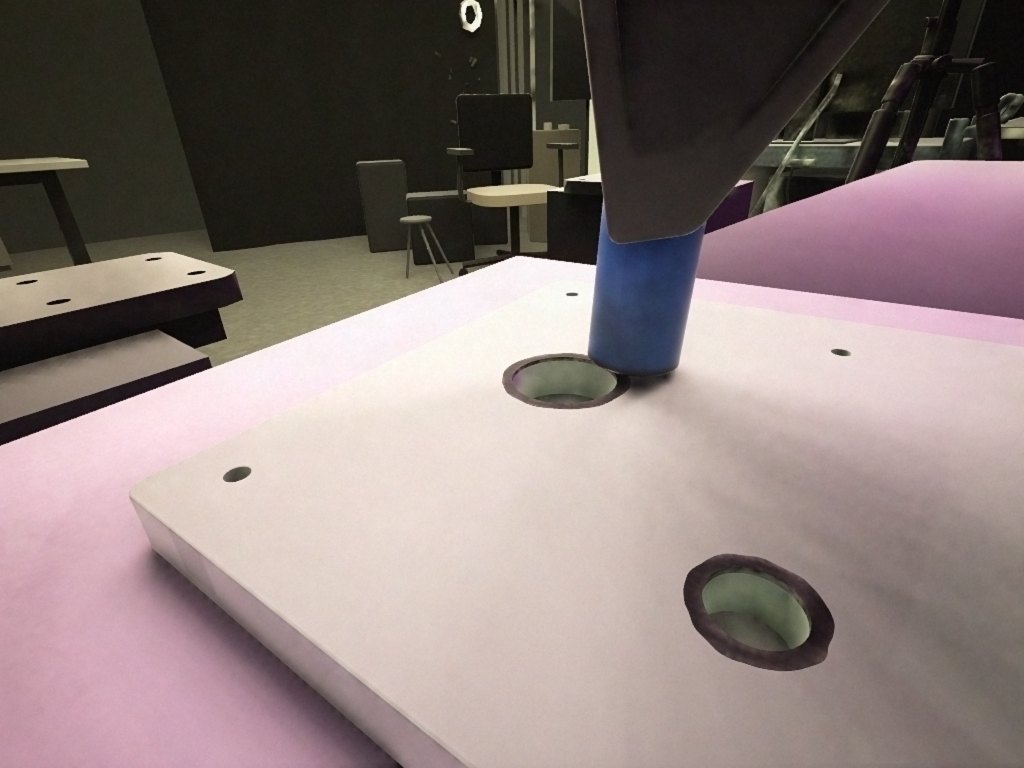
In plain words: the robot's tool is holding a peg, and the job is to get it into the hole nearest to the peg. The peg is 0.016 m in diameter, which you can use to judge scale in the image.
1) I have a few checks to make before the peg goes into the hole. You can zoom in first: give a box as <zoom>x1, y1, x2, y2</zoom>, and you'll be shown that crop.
<zoom>480, 110, 870, 500</zoom>
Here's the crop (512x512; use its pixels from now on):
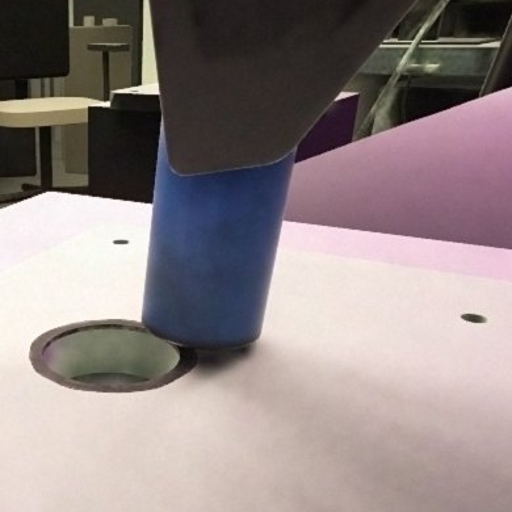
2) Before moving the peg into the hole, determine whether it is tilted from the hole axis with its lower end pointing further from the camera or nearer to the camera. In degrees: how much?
0.9° nearer
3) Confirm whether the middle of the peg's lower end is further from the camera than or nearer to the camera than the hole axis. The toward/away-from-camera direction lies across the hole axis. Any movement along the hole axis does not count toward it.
further
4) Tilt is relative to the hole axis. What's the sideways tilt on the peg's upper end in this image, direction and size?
Right, 3.5°
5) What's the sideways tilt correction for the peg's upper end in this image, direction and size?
Left, 3.5°
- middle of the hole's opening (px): x=110, y=352
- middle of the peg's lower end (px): x=199, y=326
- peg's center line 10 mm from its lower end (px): x=210, y=255
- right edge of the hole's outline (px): x=180, y=355
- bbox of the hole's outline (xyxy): [42, 324, 179, 385]
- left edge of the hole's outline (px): x=42, y=349
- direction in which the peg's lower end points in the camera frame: [-0.03, 0.89, 0.45]
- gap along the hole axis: 1.7 mm
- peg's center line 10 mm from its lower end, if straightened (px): x=205, y=255
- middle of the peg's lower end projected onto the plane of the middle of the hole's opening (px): x=198, y=338
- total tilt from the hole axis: 3.7°
